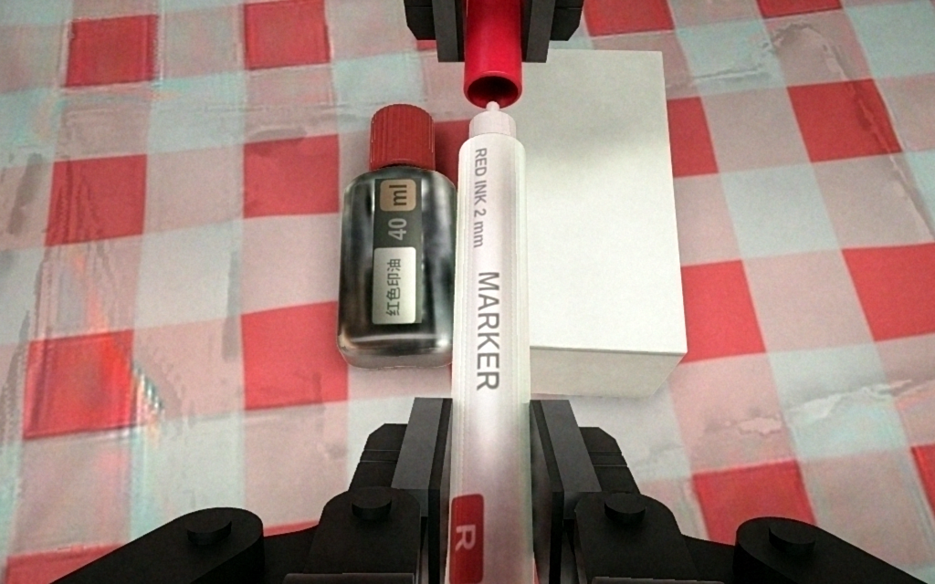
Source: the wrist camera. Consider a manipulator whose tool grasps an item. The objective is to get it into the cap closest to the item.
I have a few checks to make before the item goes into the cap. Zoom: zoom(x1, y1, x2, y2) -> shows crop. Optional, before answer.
zoom(380, 60, 630, 310)
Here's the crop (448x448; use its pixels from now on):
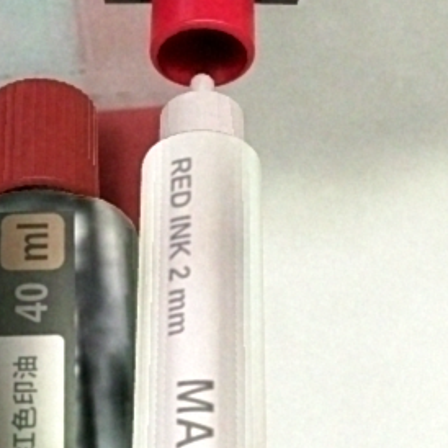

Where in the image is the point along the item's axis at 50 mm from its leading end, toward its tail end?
(199, 421)

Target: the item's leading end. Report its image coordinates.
(202, 77)

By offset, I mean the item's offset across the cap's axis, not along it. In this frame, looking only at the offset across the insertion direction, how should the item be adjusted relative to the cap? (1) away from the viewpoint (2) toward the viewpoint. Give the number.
1

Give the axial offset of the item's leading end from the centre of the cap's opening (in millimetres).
4.6 mm

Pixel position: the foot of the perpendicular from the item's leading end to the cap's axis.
(202, 87)

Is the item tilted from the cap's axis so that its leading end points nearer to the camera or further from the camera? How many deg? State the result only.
Further, 5°

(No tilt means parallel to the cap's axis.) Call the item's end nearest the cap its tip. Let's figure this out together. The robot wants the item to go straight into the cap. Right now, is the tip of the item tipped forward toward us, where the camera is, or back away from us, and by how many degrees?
Back away from us, 5 degrees.

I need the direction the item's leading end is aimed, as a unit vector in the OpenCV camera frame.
[0.02, -0.88, 0.47]

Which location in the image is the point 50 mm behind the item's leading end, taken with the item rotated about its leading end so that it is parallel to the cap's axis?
(197, 437)

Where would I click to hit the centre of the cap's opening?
(202, 58)

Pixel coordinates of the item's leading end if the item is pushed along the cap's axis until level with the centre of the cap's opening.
(202, 47)
